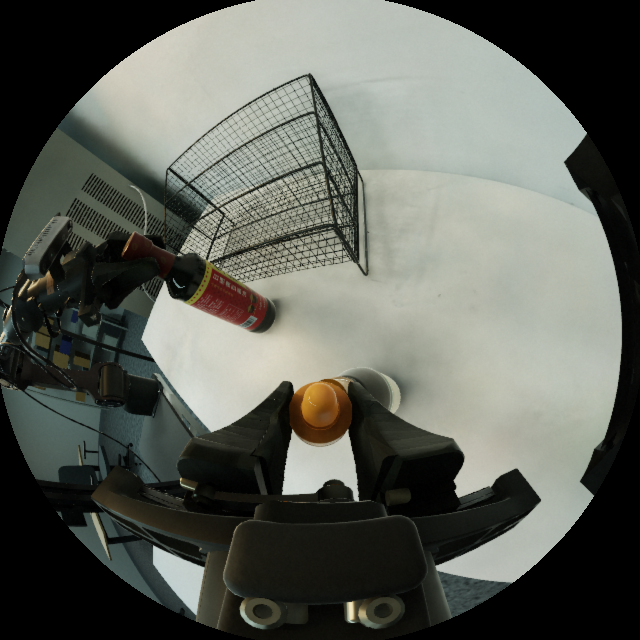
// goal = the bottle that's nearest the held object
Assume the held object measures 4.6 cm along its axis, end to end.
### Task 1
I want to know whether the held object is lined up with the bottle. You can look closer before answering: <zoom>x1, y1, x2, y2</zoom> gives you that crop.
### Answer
<zoom>210, 320, 380, 490</zoom>
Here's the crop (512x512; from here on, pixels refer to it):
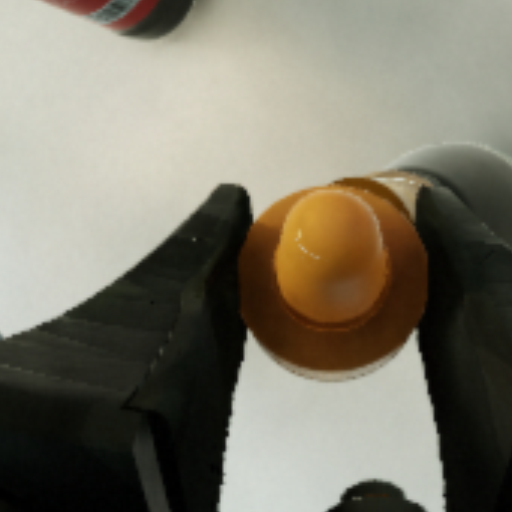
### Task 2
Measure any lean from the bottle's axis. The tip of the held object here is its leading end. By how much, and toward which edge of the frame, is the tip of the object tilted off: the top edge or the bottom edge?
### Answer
13° toward the bottom edge
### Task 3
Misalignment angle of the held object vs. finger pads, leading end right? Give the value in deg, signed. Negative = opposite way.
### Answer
1
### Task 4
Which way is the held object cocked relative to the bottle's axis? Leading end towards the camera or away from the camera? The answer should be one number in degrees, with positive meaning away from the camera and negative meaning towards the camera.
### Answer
27
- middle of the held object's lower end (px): (331, 296)
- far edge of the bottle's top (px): (295, 247)
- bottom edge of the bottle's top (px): (360, 305)
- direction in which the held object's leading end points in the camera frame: [0.00, 0.58, 0.82]
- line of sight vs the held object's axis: 10°
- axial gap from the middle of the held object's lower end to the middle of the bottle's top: 11.6 mm
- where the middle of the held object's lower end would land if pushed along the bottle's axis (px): (358, 292)
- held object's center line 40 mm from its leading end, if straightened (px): (193, 317)
